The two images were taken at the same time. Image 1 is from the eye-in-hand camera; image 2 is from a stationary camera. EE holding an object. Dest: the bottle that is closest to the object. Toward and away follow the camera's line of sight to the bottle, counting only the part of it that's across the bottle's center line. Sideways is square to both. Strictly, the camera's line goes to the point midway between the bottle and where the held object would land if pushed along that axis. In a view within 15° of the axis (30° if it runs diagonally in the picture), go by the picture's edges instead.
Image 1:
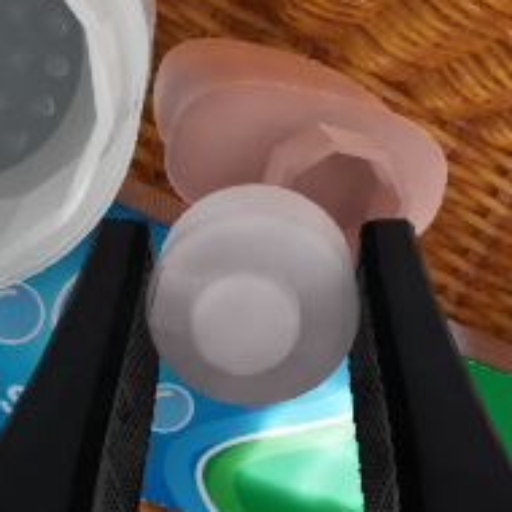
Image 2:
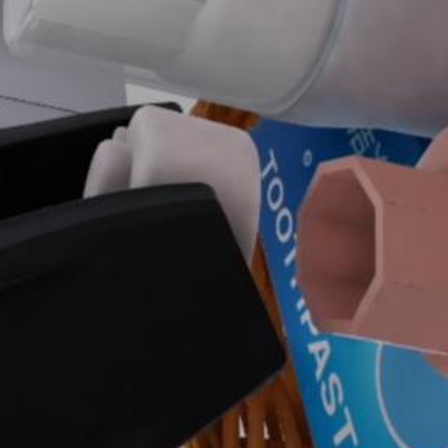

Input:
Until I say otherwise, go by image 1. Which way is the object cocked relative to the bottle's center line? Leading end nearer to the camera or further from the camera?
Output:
further

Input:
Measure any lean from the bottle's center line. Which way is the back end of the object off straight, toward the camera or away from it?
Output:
Toward the camera, by 4°.

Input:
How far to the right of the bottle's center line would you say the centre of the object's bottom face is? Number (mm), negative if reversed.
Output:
-14

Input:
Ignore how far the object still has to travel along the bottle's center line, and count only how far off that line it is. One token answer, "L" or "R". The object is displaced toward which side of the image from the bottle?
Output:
L

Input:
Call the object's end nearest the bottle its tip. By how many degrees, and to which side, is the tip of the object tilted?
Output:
7° to the right

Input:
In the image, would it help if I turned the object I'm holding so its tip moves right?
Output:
No

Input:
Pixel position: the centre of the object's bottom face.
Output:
(255, 274)

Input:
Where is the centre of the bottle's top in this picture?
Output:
(342, 211)

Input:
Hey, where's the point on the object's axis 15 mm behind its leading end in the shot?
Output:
(251, 317)

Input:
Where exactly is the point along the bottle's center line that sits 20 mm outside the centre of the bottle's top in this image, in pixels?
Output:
(378, 258)

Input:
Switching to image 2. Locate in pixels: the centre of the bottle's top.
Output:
(335, 243)

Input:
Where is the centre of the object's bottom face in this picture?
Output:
(229, 229)

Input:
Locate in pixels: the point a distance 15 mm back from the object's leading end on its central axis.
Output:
(116, 198)

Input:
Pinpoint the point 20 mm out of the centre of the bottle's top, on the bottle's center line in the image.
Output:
(169, 210)

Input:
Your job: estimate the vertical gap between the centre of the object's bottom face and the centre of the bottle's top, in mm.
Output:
7 mm

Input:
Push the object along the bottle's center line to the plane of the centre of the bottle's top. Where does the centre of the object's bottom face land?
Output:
(277, 239)

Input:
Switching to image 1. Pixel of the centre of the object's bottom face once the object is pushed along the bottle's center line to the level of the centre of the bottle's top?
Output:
(250, 257)
